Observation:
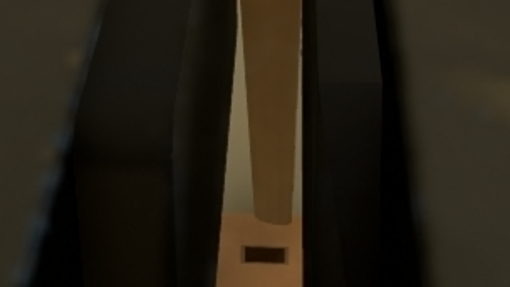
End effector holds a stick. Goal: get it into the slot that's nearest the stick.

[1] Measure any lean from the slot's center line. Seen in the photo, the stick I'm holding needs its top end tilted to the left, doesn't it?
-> No
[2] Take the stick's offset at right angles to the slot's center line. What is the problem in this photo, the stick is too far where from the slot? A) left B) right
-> A
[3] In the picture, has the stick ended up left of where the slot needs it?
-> Yes
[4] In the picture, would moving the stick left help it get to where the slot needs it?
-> No
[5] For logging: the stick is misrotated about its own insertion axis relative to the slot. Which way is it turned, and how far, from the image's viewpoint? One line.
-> clockwise 11 degrees
